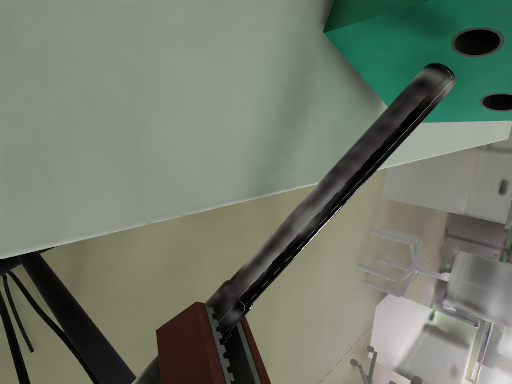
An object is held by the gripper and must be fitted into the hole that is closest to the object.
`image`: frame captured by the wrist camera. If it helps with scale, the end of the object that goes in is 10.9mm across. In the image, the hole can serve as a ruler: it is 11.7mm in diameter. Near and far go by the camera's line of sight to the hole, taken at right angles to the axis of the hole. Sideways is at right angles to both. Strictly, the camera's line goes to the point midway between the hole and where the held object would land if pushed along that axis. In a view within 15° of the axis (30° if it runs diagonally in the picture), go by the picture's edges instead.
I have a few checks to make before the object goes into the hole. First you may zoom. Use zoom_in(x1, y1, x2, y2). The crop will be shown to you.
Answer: zoom_in(322, 0, 512, 190)
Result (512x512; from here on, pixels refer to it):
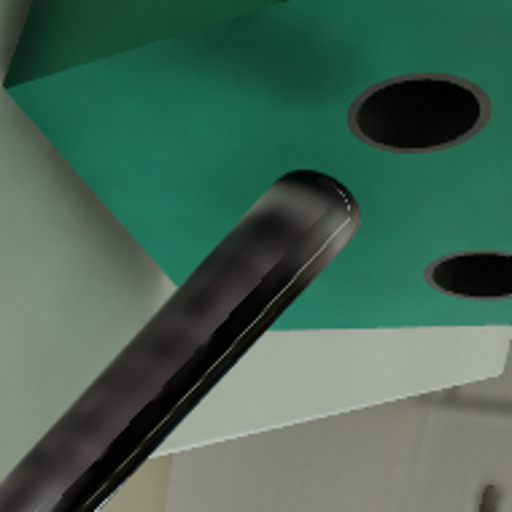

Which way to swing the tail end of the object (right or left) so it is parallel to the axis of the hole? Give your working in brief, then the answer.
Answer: Leading end at x=325, y=196
30 mm back along its center line: x=144, y=391
If it were straight, that would be at x=249, y=434
The difference has a component of 113.3 px left
At about 9.26 px/mm, that's 113.3 / 9.26 = 12.2 mm
Its tail end leans asin(12.2 / 30) = 24° that way, so its leading end points right
Answer: right

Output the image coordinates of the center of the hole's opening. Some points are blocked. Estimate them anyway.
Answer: x=416, y=115

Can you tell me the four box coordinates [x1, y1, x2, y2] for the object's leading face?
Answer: [284, 161, 368, 229]

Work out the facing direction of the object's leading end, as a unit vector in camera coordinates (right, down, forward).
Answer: [0.66, -0.74, -0.09]

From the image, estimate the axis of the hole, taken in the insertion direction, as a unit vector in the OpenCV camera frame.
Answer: [0.35, -0.93, 0.10]

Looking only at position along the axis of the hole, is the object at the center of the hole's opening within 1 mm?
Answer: no

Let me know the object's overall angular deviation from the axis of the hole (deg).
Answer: 24
